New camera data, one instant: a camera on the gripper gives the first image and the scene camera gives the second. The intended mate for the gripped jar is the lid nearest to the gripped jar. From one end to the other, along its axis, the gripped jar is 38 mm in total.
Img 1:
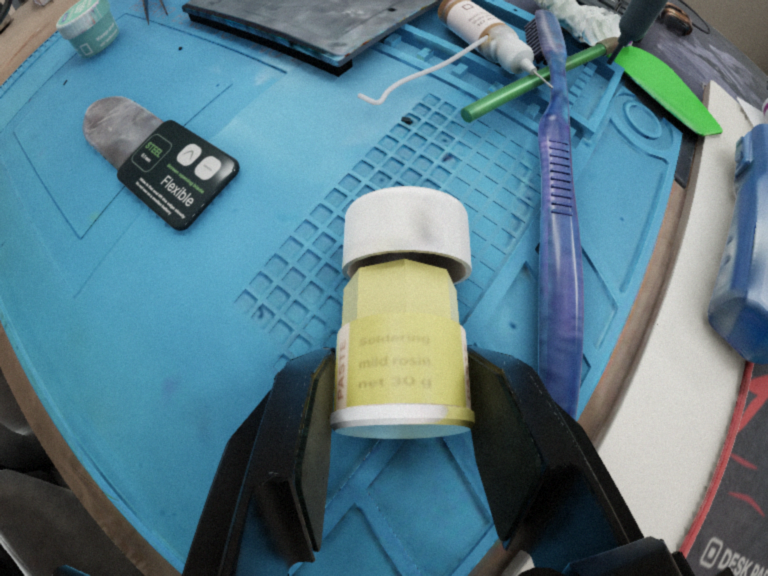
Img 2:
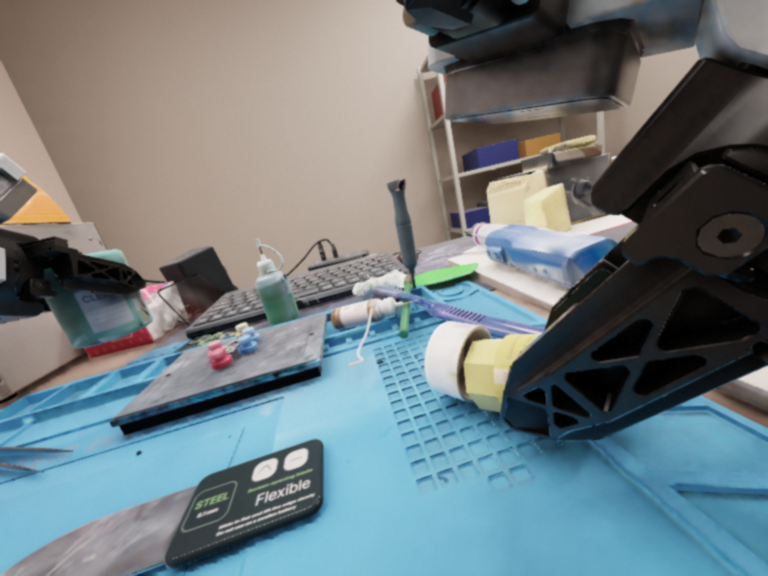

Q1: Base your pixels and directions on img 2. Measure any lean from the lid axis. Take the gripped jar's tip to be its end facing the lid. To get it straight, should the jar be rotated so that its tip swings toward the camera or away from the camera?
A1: Toward the camera

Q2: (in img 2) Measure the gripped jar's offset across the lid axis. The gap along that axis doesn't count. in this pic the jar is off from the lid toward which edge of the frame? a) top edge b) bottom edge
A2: b

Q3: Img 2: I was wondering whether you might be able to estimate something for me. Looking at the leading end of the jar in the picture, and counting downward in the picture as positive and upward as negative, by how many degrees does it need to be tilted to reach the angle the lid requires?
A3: -10°

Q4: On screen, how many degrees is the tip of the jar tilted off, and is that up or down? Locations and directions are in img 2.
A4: 10°, down
